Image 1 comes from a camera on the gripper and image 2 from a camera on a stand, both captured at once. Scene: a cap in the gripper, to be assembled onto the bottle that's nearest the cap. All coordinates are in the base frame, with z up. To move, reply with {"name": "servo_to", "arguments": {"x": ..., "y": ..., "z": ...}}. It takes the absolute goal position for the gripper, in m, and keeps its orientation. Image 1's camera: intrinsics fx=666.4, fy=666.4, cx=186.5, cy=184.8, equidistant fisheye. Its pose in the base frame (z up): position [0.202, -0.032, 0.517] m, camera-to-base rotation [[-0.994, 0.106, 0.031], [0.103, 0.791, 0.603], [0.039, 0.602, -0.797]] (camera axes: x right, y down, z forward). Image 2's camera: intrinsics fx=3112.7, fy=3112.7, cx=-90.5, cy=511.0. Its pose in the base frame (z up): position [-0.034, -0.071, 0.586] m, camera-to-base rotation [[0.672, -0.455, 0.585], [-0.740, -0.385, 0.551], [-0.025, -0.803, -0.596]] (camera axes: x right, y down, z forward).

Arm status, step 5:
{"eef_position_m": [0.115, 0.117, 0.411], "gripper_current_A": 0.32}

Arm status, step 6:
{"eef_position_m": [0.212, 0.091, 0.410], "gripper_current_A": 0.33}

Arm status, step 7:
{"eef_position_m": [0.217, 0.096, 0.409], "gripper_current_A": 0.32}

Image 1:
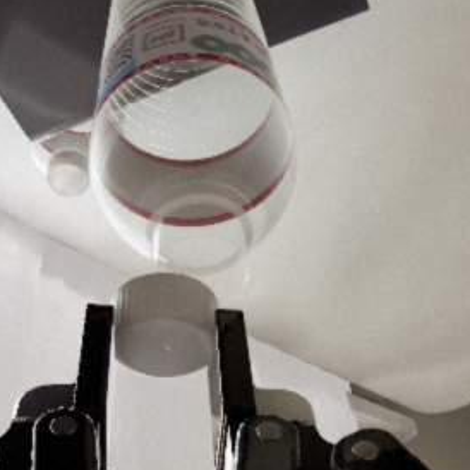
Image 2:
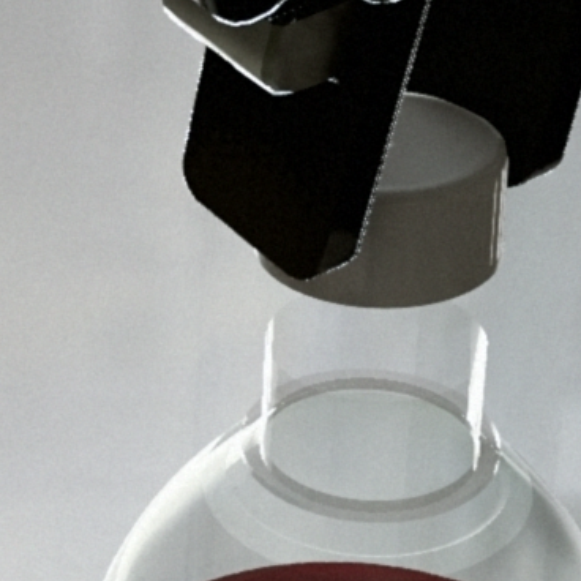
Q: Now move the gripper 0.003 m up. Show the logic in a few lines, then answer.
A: Now at [0.217, 0.096, 0.409]
Move by [0.000, 0.000, 0.003]
x: 0.217 + 0.000 = 0.217
y: 0.096 + 0.000 = 0.096
z: 0.409 + 0.003 = 0.412
=> {"name": "servo_to", "arguments": {"x": 0.217, "y": 0.096, "z": 0.412}}
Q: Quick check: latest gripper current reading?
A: 0.32 A
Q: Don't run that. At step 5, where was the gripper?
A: [0.115, 0.117, 0.411]
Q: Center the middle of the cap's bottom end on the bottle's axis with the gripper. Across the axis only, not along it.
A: {"name": "servo_to", "arguments": {"x": 0.206, "y": 0.088, "z": 0.409}}
